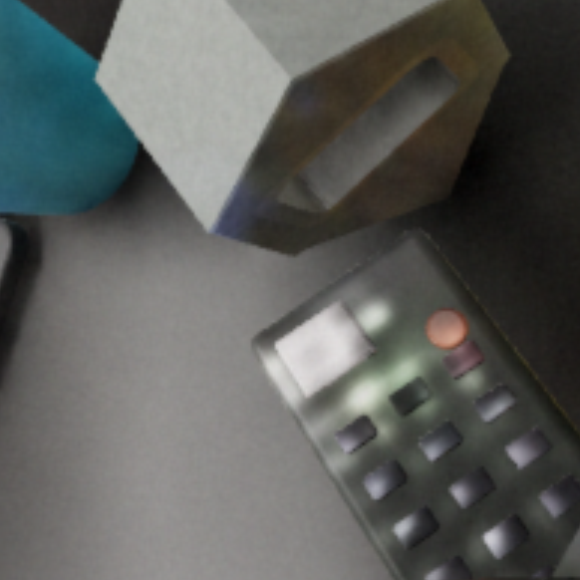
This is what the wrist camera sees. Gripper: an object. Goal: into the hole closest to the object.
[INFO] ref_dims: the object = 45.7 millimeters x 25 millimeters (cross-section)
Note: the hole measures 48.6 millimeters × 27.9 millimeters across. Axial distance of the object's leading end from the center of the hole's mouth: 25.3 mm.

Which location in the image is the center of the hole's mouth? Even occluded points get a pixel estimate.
(371, 139)
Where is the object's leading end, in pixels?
(343, 293)
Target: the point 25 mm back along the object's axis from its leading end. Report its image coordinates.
(405, 384)
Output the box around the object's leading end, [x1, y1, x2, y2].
[251, 224, 429, 356]
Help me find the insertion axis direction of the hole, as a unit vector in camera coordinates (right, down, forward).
[-0.60, -0.74, 0.30]
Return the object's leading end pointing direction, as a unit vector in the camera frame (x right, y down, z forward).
[-0.54, -0.74, 0.40]
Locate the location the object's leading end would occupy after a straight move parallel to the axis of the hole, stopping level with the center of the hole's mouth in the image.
(278, 211)
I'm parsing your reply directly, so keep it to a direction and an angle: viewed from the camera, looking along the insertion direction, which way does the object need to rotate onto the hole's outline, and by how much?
counterclockwise 14°
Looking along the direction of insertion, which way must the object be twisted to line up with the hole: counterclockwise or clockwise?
counterclockwise
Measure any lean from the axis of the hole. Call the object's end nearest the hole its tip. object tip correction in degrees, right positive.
-3
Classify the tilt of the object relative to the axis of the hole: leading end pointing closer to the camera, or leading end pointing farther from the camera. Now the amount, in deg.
6° farther
